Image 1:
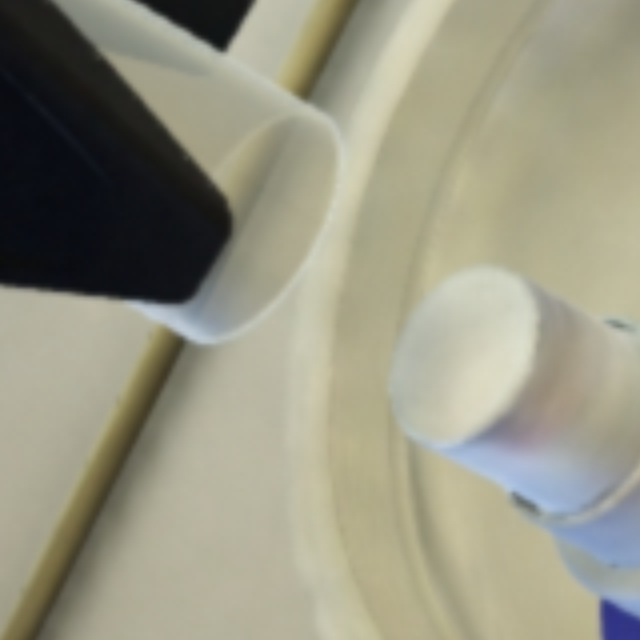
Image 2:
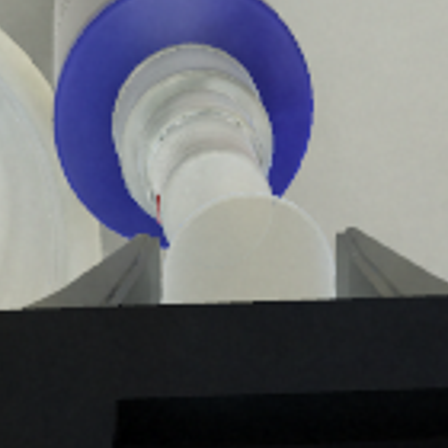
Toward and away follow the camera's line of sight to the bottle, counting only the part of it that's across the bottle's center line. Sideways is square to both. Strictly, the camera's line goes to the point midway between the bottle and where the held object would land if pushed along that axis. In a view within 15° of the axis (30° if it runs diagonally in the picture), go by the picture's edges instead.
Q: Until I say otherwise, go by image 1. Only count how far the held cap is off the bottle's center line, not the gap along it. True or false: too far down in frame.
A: False

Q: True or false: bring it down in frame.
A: True

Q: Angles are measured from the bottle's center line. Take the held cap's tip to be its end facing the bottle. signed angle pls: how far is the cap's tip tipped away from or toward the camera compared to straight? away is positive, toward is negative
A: -11°

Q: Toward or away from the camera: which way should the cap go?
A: Away from the camera

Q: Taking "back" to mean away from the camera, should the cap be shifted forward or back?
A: back

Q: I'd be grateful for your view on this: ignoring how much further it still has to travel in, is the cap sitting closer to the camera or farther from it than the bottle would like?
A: closer
